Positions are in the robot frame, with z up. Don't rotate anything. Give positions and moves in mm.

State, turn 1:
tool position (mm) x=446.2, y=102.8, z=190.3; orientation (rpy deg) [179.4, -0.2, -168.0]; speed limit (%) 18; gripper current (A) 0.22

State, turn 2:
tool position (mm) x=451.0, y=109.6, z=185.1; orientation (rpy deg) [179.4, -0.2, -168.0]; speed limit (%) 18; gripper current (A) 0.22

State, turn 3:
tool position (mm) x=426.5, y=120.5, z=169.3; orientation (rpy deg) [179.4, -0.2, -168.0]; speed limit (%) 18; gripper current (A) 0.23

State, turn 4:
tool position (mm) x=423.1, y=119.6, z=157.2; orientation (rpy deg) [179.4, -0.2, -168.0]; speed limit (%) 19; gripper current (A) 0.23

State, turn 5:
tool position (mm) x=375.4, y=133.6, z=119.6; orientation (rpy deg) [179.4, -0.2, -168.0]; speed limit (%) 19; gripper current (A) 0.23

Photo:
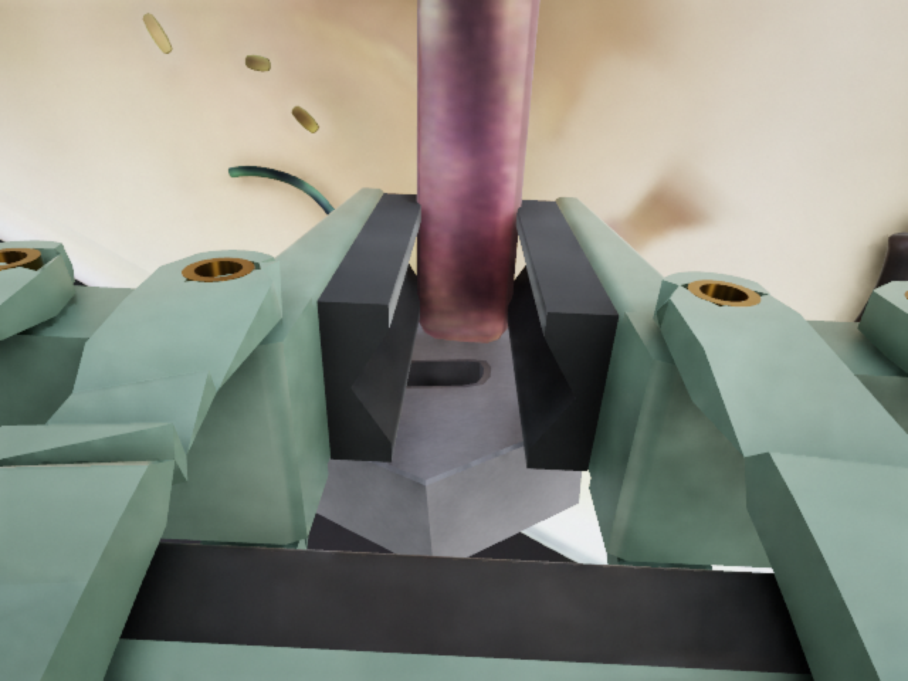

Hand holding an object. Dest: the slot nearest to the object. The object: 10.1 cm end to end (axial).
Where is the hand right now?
x=375.4, y=133.6, z=119.6

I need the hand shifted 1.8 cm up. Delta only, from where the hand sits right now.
x=0.0, y=0.0, z=18.0
